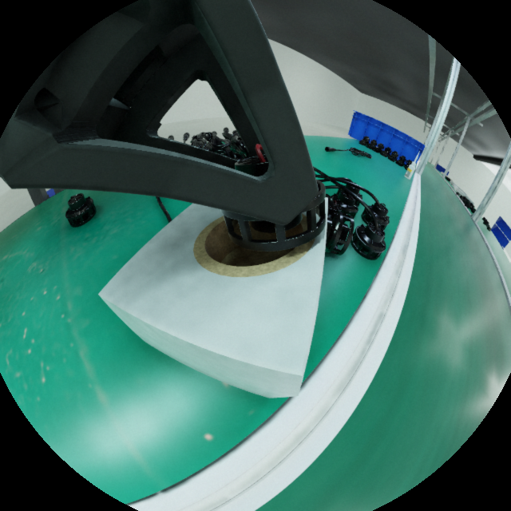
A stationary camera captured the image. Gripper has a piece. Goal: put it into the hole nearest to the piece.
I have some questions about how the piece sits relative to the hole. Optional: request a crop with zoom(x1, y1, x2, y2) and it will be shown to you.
zoom(140, 70, 400, 330)
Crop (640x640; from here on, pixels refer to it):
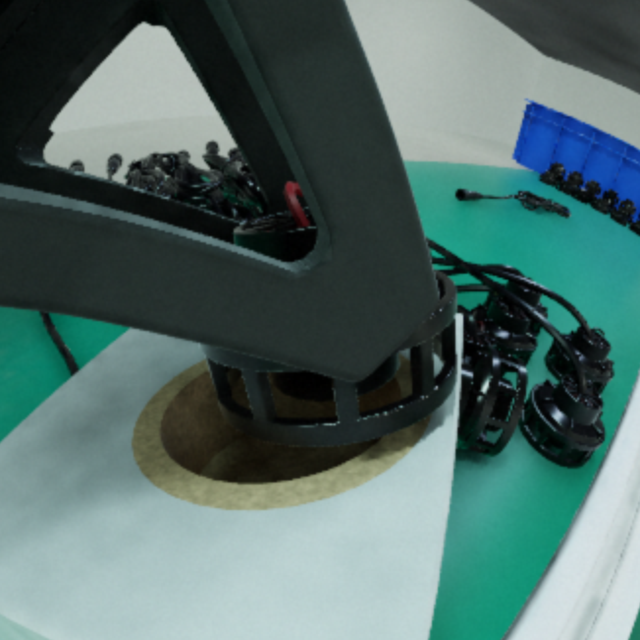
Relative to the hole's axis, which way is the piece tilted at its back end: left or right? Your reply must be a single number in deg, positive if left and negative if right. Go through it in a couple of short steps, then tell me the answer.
Leading end at (336, 376)
20 mm back along its center line: (316, 254)
If it were straight, that would be at (321, 255)
The difference has a component of 4.9 px left
At about 7.02 px/mm, that's 4.9 / 7.02 = 0.7 mm
Its back end leans asin(0.7 / 20) = 2° that way, so its leading end points right
=> 2
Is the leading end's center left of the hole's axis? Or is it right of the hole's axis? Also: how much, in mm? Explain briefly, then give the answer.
Leading end at (336, 376), hole at (277, 400)
Gap along the axis ≈ 3.2 mm
Pushed straight in, it lands at (338, 392)
Its miss has a component of 60.7 px right
Scale that way ≈ 6.08 px/mm
Offset = 60.7 / 6.08 = 10.0 mm
=> right, 10.0 mm
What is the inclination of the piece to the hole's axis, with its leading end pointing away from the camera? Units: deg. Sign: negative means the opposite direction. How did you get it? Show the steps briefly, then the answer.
If it were straight, the piece would be seen about 60° from end-on
It's seen about 63° from end-on
Its back end leans 63 - 60 = 3° away from the camera, so its leading end points toward the camera
=> -3
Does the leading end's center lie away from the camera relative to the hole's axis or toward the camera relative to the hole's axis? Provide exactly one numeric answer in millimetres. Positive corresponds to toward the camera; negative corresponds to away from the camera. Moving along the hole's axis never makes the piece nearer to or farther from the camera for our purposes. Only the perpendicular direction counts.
0.6
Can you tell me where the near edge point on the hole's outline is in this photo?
(282, 481)
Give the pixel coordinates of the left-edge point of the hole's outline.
(161, 419)
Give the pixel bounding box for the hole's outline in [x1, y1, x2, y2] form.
[159, 344, 401, 483]
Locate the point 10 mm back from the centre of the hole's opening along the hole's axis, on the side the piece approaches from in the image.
(267, 346)
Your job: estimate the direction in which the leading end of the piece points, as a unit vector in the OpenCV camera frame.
[0.19, 0.79, 0.58]
